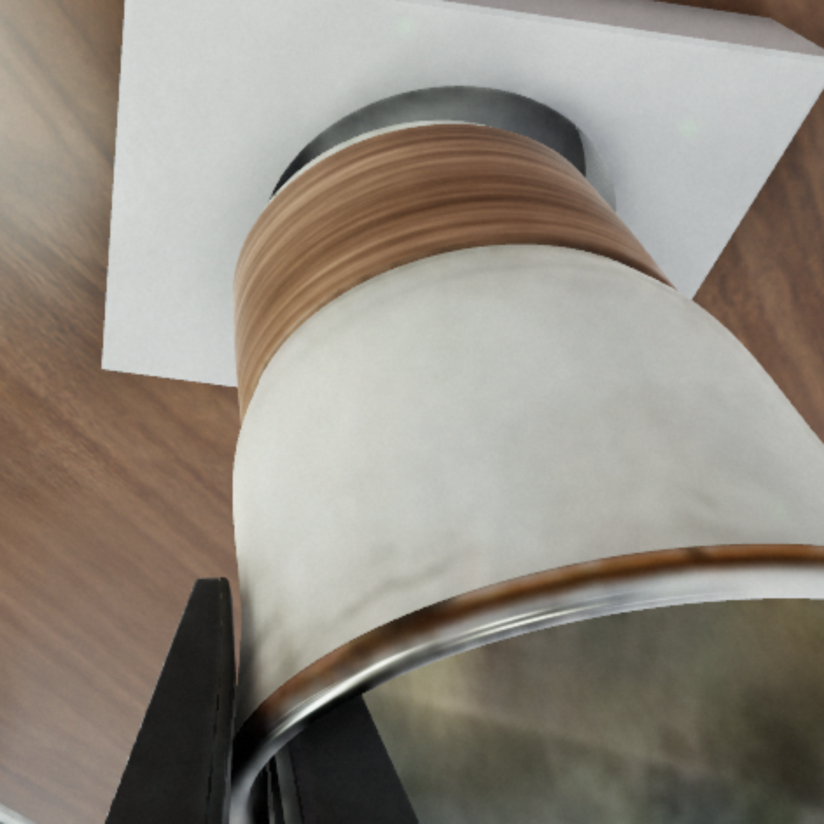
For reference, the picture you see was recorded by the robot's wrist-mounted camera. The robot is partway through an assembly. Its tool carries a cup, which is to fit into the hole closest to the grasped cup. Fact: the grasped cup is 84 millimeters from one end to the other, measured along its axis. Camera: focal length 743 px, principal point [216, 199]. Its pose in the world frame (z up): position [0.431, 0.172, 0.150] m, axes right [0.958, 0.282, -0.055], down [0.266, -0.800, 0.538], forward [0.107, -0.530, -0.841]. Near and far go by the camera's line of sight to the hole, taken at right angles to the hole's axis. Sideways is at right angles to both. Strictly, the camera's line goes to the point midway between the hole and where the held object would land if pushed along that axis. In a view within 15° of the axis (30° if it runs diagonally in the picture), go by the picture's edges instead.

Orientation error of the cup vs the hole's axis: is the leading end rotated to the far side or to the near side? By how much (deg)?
near side, 2.8°
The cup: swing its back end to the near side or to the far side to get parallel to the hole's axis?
near side
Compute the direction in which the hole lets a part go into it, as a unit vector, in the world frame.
[0.00, 0.00, -1.00]
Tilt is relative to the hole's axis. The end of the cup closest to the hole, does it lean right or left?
It leans left.
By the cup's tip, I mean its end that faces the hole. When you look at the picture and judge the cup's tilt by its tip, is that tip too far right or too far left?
The tip is too far left.
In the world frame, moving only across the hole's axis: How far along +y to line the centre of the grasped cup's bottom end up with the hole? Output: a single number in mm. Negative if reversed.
-1.1
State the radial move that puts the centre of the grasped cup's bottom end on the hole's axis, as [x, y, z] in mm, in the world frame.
[8.0, -1.1, 0.0]
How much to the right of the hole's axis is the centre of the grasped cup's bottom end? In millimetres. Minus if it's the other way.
-5.7
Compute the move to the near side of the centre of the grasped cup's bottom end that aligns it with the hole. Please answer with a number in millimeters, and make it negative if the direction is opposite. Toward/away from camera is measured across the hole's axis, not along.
-5.7
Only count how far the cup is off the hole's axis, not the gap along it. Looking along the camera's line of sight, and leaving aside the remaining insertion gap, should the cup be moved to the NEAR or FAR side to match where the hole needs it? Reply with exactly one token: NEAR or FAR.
FAR
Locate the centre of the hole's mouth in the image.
[433, 245]
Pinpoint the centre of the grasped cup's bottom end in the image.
[408, 266]
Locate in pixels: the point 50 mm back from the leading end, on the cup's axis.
[497, 495]
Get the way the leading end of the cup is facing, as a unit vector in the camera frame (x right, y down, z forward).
[-0.03, -0.55, 0.83]
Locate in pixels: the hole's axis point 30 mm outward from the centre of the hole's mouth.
[465, 346]
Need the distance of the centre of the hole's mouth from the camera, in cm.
16.2 cm
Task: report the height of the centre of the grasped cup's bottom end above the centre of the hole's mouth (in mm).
11.7 mm
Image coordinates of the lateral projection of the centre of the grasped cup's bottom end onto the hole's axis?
[444, 280]
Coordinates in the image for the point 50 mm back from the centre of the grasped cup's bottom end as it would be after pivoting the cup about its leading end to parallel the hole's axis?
[467, 490]
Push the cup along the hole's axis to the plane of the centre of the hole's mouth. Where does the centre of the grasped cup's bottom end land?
[399, 231]
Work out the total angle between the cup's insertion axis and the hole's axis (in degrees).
4.9°
